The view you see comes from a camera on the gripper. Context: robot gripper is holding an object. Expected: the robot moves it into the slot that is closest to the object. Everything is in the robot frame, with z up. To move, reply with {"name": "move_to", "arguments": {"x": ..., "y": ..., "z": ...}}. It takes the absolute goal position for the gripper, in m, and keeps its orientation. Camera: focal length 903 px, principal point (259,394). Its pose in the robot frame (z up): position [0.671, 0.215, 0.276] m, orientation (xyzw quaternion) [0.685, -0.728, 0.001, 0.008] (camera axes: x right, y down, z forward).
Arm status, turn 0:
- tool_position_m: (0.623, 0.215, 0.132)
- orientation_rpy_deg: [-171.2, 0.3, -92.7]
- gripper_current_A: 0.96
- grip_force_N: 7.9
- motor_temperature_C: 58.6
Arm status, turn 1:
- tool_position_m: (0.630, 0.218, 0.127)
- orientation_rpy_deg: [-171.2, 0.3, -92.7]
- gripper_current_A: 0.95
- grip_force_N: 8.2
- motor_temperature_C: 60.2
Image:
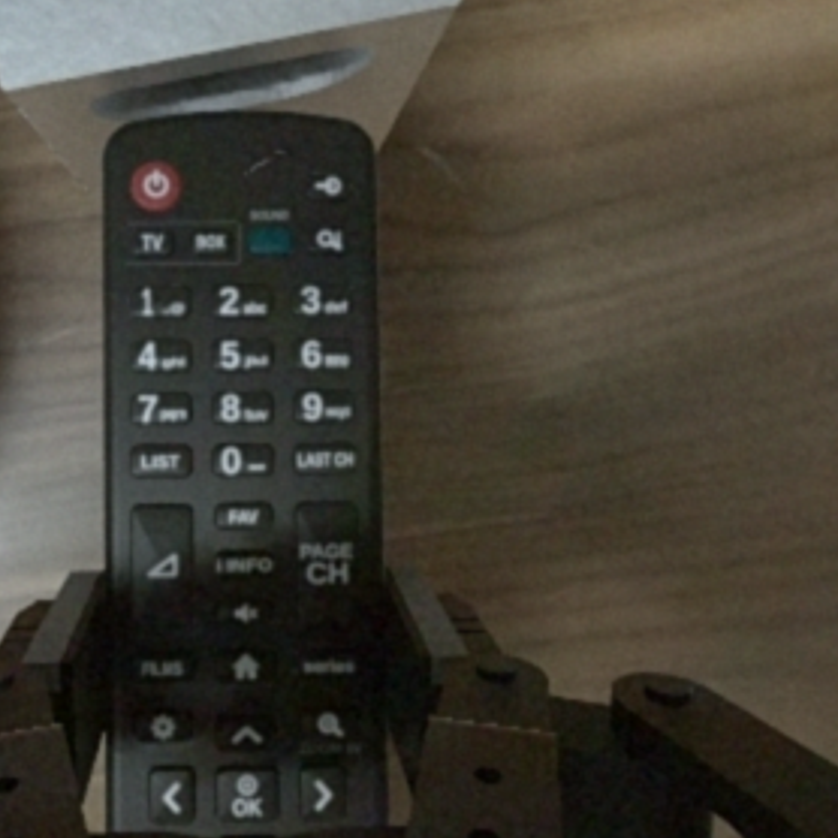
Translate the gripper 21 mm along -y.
{"name": "move_to", "arguments": {"x": 0.630, "y": 0.197, "z": 0.127}}
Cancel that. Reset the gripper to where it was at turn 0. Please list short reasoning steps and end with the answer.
Now at (0.630, 0.218, 0.127)
Move by (-0.007, -0.003, 0.005)
x: 0.630 - 0.007 = 0.623
y: 0.218 - 0.003 = 0.215
z: 0.127 + 0.005 = 0.132
Final answer: {"name": "move_to", "arguments": {"x": 0.623, "y": 0.215, "z": 0.132}}
